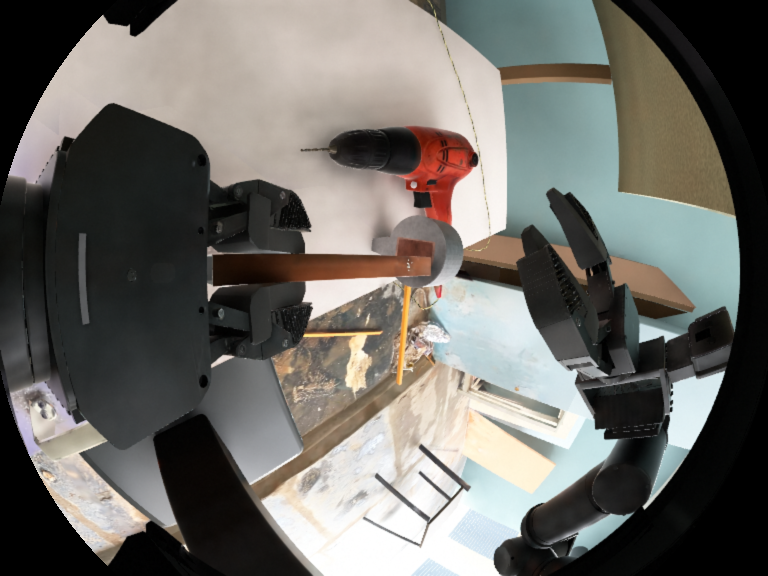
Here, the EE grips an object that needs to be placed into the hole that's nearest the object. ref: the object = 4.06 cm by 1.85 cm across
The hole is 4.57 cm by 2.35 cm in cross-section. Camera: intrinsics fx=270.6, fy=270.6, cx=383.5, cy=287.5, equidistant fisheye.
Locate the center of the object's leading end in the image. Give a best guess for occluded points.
(415, 265)
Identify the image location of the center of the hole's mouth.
(414, 251)
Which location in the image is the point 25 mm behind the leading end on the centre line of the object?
(398, 265)
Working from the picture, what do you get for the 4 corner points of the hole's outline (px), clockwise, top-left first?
(399, 238), (433, 243), (430, 265), (396, 258)
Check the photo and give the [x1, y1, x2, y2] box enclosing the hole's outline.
[396, 238, 433, 265]
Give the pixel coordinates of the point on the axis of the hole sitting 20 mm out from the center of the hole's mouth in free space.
(402, 250)
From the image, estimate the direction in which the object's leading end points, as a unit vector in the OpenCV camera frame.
[0.73, -0.06, 0.68]
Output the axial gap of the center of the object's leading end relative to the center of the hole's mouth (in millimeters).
6.4
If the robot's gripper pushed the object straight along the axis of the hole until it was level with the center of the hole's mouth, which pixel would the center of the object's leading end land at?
(419, 265)
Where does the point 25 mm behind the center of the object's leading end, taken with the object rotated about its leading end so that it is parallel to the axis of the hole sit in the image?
(400, 265)
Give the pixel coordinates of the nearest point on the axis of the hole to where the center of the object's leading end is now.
(410, 251)
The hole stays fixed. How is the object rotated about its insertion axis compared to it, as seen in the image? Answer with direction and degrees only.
counterclockwise 8 degrees
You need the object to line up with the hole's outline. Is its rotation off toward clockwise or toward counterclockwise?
It's off toward counterclockwise.
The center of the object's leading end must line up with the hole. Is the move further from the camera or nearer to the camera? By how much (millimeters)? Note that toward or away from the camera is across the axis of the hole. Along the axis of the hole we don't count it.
6.9 mm further
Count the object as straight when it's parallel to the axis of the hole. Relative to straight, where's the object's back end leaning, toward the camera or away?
It's leaning away from the camera.
